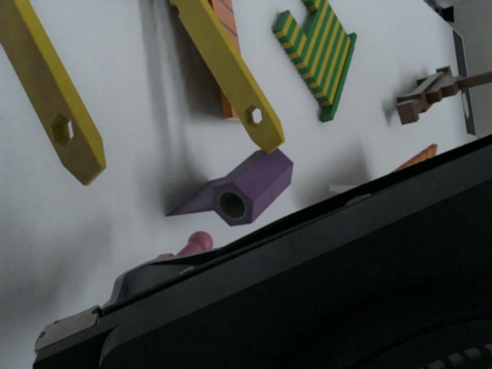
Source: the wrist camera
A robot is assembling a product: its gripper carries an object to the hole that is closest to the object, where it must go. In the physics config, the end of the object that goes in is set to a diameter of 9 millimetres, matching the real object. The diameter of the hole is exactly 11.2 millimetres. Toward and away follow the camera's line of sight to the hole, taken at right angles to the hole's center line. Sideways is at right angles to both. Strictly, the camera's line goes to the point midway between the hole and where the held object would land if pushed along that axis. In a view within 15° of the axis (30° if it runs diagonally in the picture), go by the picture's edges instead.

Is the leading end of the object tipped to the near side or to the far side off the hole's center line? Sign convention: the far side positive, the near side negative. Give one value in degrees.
0
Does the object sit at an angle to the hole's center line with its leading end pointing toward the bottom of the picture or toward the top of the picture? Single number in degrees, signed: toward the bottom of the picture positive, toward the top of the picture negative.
0
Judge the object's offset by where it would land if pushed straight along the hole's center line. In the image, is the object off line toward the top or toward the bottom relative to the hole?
Toward the bottom
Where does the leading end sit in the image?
(207, 237)
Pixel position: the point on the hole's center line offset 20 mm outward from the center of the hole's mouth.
(203, 231)
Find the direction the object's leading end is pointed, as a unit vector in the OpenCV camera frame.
[0.48, -0.43, 0.76]
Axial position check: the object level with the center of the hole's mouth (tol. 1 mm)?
No
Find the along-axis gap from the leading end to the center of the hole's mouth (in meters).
0.0205
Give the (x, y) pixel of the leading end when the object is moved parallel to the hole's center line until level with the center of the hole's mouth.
(235, 210)
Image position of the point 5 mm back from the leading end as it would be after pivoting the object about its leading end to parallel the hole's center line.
(199, 244)
